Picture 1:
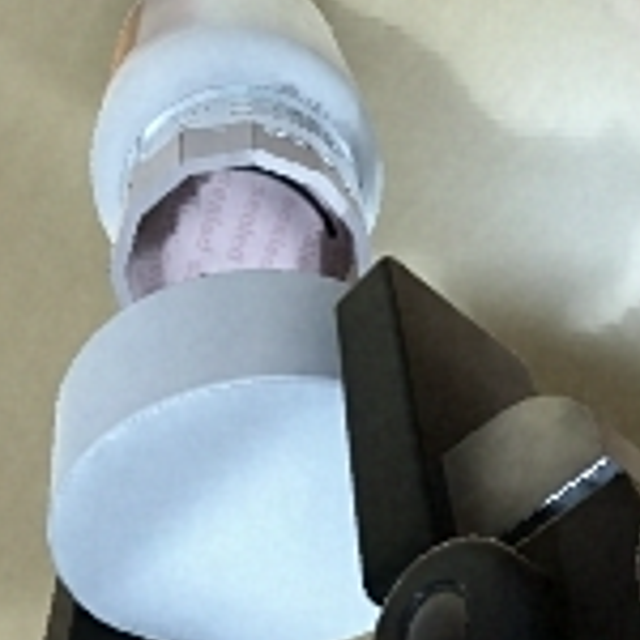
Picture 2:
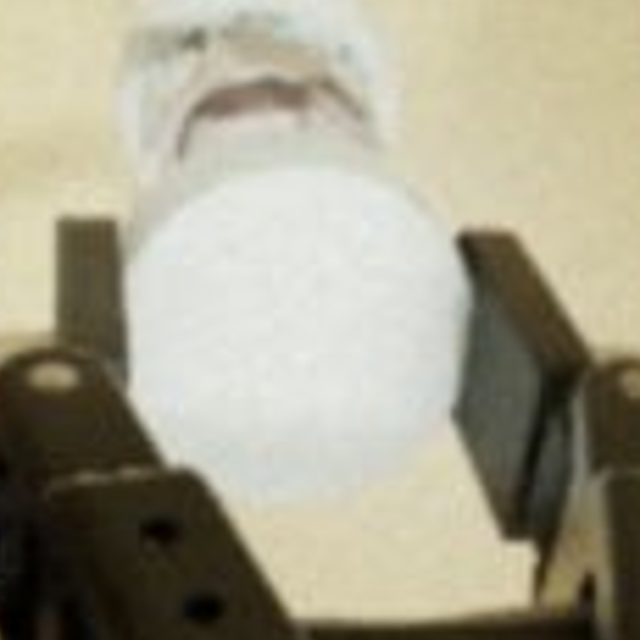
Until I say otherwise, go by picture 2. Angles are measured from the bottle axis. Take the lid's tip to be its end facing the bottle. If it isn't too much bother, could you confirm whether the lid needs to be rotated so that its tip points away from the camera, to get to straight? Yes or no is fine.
No
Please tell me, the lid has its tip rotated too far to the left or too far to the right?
Too far to the left.
